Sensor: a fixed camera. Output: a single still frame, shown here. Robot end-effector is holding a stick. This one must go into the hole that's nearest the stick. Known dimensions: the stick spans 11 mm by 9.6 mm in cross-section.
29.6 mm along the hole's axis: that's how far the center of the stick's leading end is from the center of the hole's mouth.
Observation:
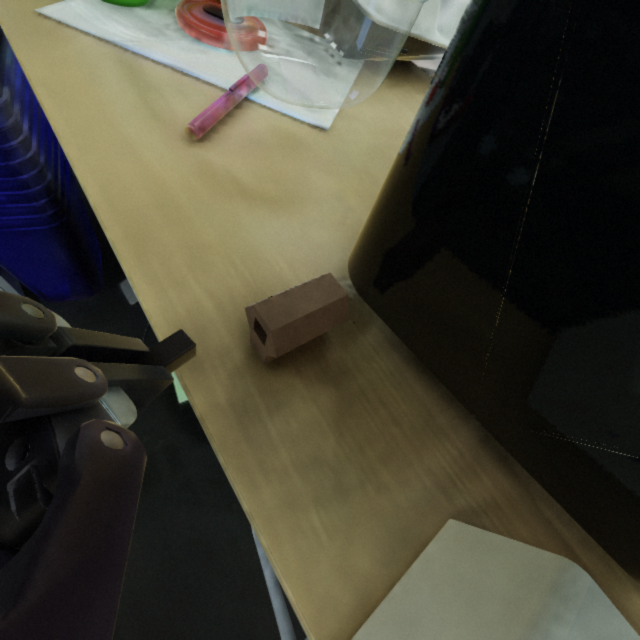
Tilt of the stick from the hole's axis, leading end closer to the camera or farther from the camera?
Farther
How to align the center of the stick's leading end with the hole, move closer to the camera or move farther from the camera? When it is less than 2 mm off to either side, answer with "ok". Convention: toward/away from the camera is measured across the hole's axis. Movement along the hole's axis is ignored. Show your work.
Leading end at (189,341), hole at (259,331)
Gap along the axis ≈ 29.6 mm
Pushed straight in, it lands at (254,313)
Its miss has a component of 2.6 px closer to the camera
Scale that way ≈ 0.65 px/mm
Offset = 2.6 / 0.65 = 4.0 mm
Final answer: Farther
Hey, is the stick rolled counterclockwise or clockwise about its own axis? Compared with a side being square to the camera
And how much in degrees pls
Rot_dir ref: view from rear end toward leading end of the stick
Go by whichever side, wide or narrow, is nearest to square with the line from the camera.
Counterclockwise, 22 deg
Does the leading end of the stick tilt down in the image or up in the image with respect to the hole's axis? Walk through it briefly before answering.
Leading end at (189,341)
10 mm back along its center line: (167,356)
If it were straight, that would be at (164,352)
The difference has a component of 4.8 px down in the image
At about 2.57 px/mm, that's 4.8 / 2.57 = 1.9 mm
Its rear end leans asin(1.9 / 10) = 11° that way, so its leading end points up in the image
Final answer: Up
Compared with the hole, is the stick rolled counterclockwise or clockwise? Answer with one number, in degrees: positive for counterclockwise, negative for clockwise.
-3
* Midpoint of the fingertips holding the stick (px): (137,377)
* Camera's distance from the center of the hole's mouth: 14.5 cm
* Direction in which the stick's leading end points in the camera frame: [0.63, -0.54, 0.56]
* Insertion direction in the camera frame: [0.79, -0.40, 0.47]
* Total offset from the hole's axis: 9.5 mm
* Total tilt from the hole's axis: 13 deg
